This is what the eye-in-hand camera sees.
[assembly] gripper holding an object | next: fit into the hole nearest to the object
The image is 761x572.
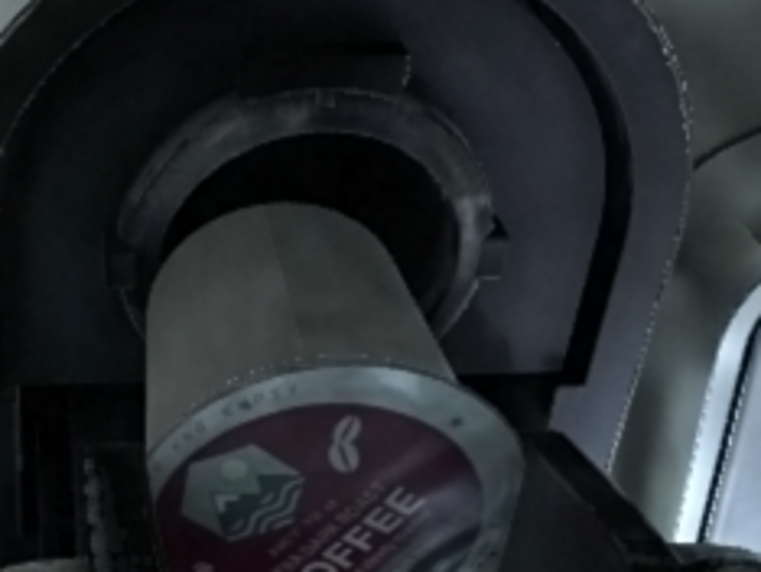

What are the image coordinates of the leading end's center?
[271, 306]

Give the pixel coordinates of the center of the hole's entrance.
[307, 266]

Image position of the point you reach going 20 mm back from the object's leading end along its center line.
[293, 393]

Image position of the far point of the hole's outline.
[339, 378]

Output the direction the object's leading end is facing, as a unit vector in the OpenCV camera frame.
[-0.02, -0.61, 0.79]

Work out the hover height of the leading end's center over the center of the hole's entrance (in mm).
7.6

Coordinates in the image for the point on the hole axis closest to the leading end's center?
[316, 295]

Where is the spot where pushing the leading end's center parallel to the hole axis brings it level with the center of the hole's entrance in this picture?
[264, 277]

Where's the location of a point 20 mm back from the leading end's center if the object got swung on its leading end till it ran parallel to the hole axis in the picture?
[295, 390]
